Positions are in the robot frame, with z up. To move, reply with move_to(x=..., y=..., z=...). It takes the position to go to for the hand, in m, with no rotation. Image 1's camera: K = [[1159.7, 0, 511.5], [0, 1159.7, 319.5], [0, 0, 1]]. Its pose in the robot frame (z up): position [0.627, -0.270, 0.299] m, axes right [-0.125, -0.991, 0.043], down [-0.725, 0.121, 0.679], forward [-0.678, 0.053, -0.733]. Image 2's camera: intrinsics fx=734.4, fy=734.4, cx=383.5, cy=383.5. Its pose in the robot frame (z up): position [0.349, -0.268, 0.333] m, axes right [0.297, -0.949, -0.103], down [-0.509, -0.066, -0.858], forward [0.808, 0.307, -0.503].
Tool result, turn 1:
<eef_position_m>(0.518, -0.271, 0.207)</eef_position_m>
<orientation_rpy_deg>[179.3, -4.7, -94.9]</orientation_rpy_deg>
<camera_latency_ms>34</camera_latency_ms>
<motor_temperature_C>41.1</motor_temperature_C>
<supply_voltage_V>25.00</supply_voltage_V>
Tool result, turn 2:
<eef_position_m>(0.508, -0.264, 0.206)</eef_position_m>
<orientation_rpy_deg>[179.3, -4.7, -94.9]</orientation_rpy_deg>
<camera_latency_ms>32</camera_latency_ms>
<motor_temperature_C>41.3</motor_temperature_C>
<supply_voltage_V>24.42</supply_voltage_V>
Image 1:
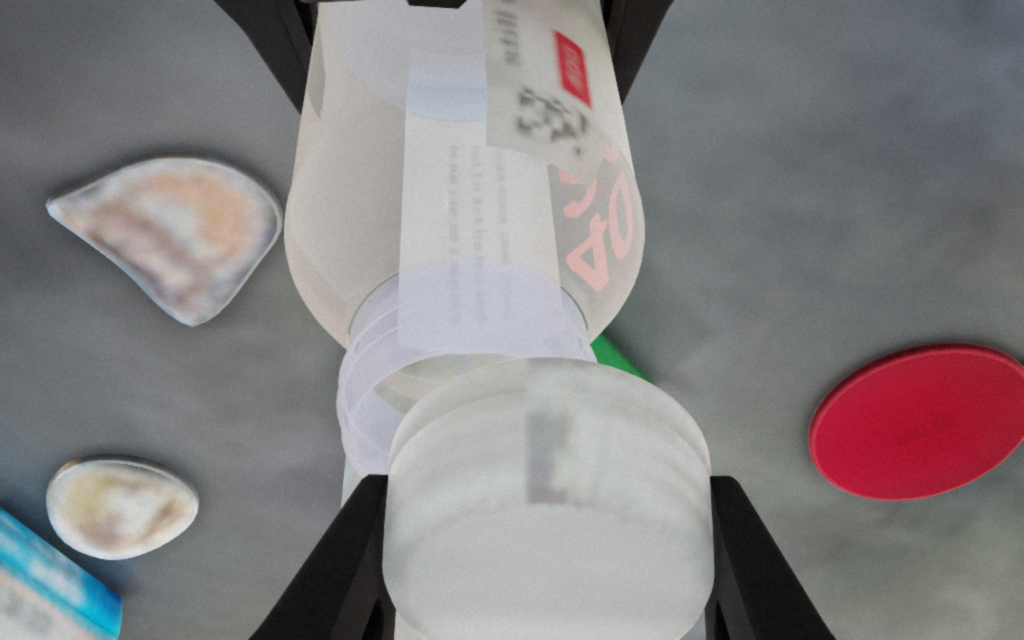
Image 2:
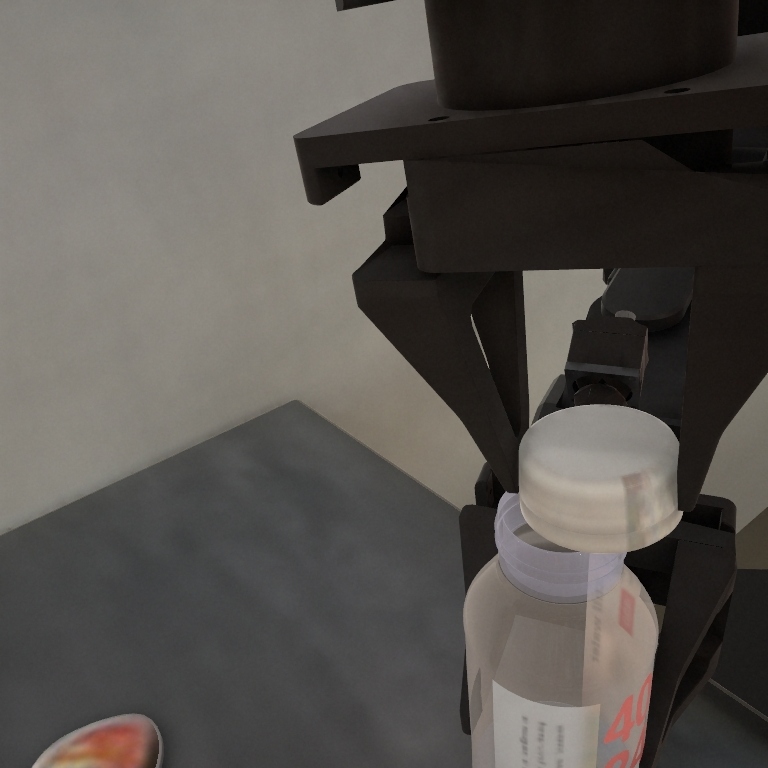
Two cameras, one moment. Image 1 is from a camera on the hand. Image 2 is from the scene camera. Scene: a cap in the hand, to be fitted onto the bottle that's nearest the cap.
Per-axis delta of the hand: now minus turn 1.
(-0.010, 0.007, -0.001)
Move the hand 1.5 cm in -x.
move_to(x=0.493, y=-0.264, z=0.206)
